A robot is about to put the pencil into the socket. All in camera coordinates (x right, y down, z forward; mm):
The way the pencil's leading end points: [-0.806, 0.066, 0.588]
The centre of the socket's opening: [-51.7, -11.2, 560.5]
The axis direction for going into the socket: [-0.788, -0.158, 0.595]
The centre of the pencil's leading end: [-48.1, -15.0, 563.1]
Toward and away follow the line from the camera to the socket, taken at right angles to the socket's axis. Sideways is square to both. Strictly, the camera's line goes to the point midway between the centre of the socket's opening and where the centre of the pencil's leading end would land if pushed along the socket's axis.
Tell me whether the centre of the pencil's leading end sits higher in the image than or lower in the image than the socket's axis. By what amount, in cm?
Higher, 0.4 cm
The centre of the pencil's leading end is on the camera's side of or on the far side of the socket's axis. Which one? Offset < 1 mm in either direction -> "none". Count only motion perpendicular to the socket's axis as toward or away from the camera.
Far side
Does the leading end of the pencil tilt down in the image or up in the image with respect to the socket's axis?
Down
